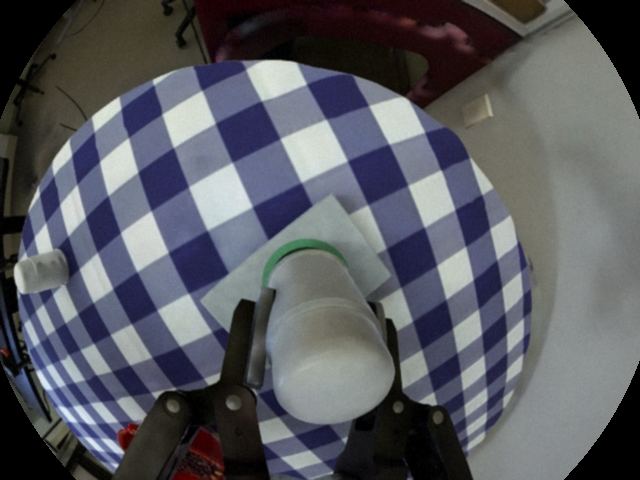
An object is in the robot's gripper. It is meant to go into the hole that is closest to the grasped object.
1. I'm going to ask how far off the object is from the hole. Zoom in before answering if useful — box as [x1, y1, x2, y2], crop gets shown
[200, 200, 470, 470]
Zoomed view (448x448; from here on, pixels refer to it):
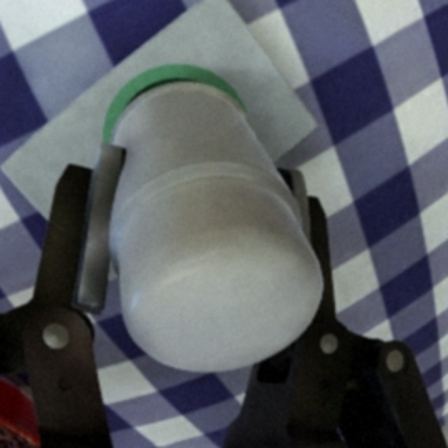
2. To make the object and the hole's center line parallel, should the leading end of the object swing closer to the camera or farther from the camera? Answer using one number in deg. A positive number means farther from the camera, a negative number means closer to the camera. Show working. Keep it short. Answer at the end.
If it were straight, the object would be seen about 19° from end-on
It's seen about 25° from end-on
Its rear end leans 25 - 19 = 6° farther from the camera, so its leading end points closer to the camera
Final answer: 6
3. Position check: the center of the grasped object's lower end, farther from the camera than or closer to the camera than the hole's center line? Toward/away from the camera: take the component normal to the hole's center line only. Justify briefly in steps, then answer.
Leading end at [183, 152], hole at [177, 138]
Gap along the axis ≈ 27.7 mm
Pushed straight in, it lands at [176, 129]
Its miss has a component of 8.3 px closer to the camera
Scale that way ≈ 2.56 px/mm
Offset = 8.3 / 2.56 = 3.2 mm
Final answer: closer
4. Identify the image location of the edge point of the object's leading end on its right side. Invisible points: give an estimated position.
[253, 133]
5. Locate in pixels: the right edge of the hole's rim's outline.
[235, 122]
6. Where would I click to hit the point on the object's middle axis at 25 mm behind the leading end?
[193, 193]
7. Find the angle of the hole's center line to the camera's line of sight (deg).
16
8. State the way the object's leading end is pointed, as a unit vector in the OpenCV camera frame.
[-0.14, -0.19, 0.97]
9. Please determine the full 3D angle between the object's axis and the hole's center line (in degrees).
6
